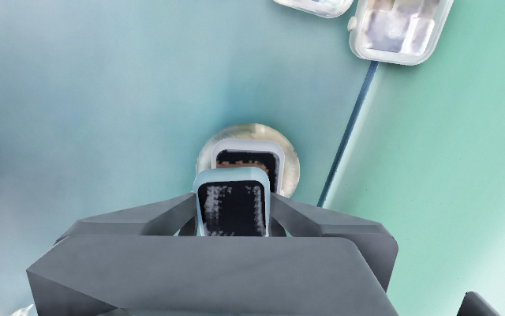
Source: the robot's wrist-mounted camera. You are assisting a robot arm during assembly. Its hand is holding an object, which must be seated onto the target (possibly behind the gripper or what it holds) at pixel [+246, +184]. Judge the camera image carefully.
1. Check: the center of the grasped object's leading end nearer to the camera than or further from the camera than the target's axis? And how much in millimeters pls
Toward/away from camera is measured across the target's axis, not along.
Further, 10 mm
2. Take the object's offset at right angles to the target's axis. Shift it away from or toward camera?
Toward
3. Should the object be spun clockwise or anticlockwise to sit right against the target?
clockwise
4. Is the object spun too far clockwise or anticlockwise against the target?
anticlockwise
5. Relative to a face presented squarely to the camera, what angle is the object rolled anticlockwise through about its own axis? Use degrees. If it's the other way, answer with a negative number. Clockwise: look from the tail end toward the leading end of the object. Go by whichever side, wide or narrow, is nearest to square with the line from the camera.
7.2
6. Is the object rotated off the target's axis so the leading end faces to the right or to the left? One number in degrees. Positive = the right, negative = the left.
-0.7
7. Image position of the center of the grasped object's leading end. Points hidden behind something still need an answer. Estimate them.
(234, 202)
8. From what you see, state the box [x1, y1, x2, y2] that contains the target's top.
[213, 148, 282, 217]
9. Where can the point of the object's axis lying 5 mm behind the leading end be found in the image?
(233, 208)
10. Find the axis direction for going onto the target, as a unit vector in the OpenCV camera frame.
[-0.01, -0.43, 0.90]
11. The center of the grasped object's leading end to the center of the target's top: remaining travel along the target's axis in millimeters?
2 mm
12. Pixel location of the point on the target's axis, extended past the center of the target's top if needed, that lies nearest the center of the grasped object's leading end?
(246, 186)
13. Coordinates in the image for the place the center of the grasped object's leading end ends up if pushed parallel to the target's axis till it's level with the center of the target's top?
(234, 201)
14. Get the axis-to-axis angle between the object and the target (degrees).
1.9°
